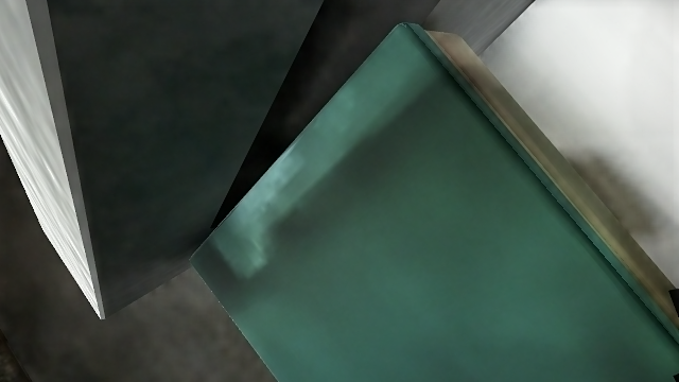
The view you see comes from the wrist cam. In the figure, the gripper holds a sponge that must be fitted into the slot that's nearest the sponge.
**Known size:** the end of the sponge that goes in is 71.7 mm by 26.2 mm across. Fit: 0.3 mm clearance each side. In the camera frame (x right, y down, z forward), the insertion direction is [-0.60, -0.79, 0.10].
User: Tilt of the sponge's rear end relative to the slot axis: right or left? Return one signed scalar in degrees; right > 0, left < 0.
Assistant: 1
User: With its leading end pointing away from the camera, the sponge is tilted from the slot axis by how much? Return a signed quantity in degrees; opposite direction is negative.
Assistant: -2
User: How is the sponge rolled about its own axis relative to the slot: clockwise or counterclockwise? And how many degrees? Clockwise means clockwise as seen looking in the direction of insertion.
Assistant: Clockwise, 14 degrees
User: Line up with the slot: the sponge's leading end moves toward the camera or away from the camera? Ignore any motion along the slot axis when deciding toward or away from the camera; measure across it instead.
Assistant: Toward
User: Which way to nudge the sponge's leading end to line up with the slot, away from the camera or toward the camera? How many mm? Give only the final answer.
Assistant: Toward, 14.6 mm
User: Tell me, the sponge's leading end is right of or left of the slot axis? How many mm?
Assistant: Left, 8.0 mm
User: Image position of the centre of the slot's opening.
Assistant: x=319, y=112
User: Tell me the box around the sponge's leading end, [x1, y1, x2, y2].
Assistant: [185, 14, 450, 260]
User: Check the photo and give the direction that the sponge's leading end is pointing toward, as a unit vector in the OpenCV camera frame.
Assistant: [-0.62, -0.78, 0.07]
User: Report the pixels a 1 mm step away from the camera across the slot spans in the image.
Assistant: 1.9
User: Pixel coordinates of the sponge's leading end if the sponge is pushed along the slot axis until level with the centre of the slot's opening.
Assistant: x=297, y=156
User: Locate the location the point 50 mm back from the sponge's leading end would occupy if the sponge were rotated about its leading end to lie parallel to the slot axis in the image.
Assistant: x=452, y=361
